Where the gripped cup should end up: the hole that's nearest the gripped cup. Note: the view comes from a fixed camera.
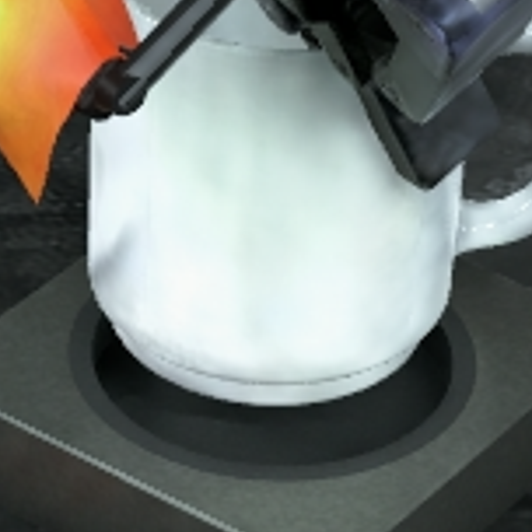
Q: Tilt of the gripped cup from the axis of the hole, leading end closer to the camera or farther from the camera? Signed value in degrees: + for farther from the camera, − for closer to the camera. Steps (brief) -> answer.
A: If it were straight, the gripped cup would be seen about 54° from end-on
It's seen about 54° from end-on
Its upper end leans 54 - 54 = 0°
So: 0
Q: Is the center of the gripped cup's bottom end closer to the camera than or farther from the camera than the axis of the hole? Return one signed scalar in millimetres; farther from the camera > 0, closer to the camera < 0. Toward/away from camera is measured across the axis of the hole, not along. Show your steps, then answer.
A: Leading end at (266, 315), hole at (272, 353)
Gap along the axis ≈ 3.0 mm
Pushed straight in, it lands at (266, 326)
Its miss has a component of 26.7 px farther from the camera
Scale that way ≈ 2.79 px/mm
Offset = 26.7 / 2.79 = 9.6 mm
So: +9.6
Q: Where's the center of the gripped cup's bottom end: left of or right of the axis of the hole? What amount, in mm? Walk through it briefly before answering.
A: Leading end at (266, 315), hole at (272, 353)
Gap along the axis ≈ 3.0 mm
Pushed straight in, it lands at (266, 326)
Its miss has a component of 7.9 px left
Scale that way ≈ 4.69 px/mm
Offset = 7.9 / 4.69 = 1.7 mm
So: left, 1.7 mm
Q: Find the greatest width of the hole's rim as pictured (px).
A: 362 px
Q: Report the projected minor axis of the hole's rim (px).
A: 215 px
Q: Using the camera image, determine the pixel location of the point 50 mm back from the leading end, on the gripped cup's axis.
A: (279, 118)
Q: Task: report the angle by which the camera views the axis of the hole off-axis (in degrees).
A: 53 deg
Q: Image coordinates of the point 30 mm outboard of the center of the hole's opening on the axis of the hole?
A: (279, 237)
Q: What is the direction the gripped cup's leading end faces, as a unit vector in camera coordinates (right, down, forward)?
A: [-0.03, 0.79, 0.62]
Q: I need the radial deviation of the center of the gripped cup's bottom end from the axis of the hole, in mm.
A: 9.7 mm
